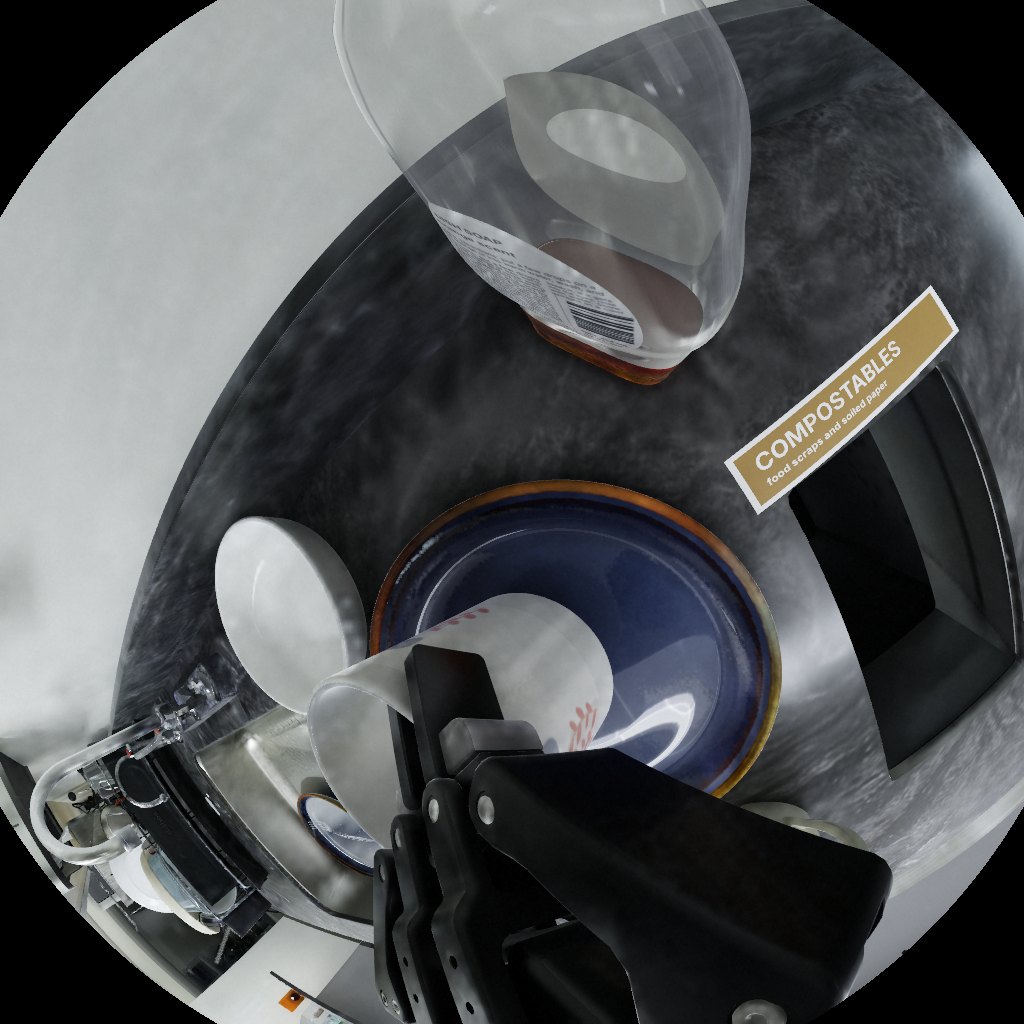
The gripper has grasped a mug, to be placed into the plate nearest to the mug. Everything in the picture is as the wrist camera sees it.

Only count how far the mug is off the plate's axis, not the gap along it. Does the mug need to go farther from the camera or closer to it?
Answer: Farther from the camera, by 18.7 mm.
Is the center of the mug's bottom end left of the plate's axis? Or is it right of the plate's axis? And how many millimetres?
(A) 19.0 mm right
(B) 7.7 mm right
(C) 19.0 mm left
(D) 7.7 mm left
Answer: C
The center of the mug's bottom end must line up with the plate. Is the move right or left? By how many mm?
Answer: right, 19.0 mm
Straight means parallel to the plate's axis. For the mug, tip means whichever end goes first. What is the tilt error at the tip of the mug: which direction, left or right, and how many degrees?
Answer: Right, 10°
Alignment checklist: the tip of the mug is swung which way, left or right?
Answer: right
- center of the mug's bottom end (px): (530, 673)
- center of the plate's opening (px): (558, 704)
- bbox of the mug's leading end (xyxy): [459, 592, 613, 743]
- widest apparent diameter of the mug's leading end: 169 px
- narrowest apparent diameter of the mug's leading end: 135 px
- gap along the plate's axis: 12.2 mm
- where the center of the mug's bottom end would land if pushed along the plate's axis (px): (536, 662)
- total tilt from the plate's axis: 11°
